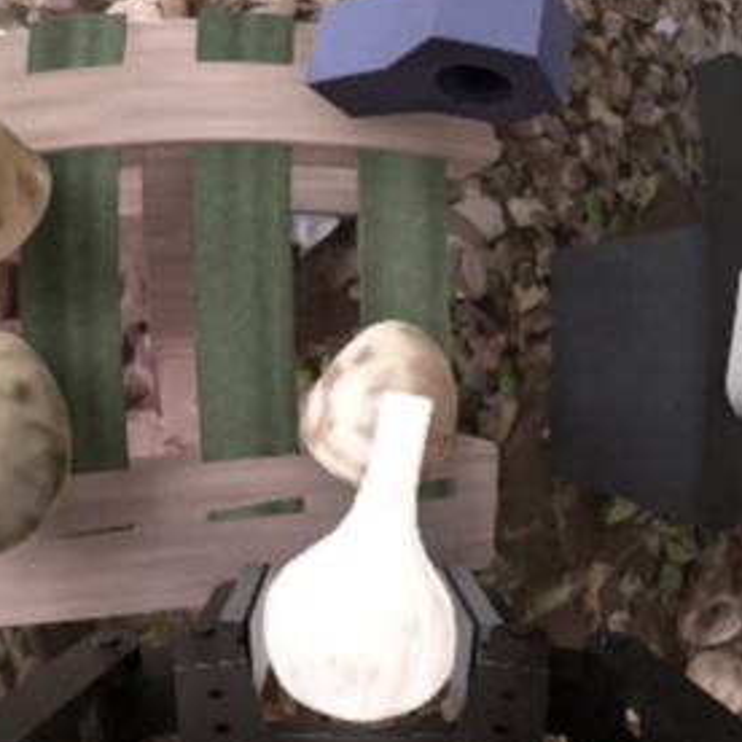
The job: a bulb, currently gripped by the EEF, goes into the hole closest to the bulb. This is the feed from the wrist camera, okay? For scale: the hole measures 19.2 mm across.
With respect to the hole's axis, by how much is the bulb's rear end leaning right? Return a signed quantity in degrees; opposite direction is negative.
0
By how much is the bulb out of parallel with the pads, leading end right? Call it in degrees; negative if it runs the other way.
10
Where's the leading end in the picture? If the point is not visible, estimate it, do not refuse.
[408, 394]
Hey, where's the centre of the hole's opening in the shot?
[474, 85]
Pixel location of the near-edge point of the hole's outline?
[477, 66]
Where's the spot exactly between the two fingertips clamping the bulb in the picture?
[356, 605]
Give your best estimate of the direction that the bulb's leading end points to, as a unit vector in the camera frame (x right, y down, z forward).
[0.19, -0.96, -0.22]
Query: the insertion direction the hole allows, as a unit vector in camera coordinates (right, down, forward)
[0.18, -0.96, -0.21]
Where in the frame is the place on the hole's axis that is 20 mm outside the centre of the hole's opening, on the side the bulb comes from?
[462, 155]
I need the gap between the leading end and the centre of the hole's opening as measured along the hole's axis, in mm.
78.5 mm
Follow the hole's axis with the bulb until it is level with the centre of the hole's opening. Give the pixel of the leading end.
[465, 84]
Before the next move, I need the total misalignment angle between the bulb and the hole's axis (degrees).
1 degree
